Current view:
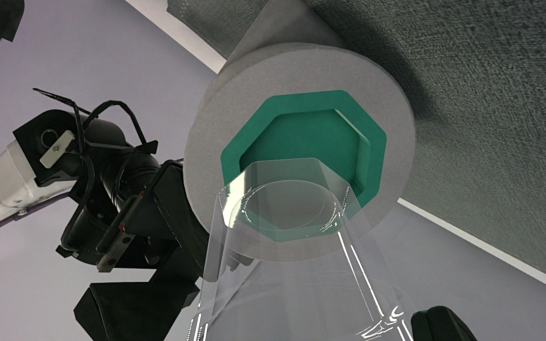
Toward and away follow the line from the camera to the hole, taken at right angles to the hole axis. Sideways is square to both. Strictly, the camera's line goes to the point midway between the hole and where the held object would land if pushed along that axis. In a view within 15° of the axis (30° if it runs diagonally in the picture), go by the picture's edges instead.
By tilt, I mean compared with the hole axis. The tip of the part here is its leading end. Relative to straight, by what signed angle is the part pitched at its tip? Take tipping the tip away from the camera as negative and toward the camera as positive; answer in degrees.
+13.3°
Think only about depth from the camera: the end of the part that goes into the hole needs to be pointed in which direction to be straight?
Away from the camera
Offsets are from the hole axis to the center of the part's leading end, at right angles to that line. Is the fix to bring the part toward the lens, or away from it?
Toward the lens, 2.6 mm.
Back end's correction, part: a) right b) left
a
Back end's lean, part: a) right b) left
b
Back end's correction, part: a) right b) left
a
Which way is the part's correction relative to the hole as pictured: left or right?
Right
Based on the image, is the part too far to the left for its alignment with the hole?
Yes
